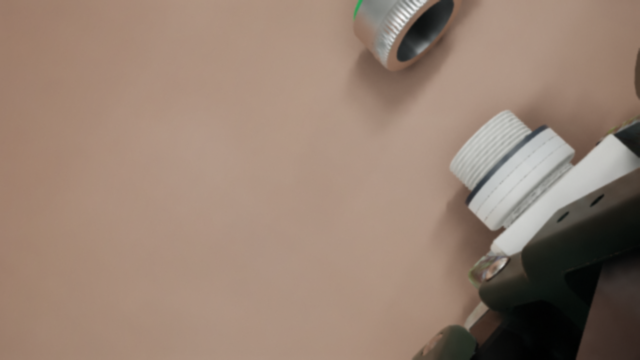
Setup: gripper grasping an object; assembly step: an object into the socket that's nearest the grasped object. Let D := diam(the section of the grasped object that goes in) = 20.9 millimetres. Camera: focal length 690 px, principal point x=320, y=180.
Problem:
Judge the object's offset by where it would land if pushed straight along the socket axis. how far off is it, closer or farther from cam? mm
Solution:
closer, 6.4 mm
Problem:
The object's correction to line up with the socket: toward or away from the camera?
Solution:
Away
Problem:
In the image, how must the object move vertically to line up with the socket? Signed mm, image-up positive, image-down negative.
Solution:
+11.3 mm
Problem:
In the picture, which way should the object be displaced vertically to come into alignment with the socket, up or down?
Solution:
Up
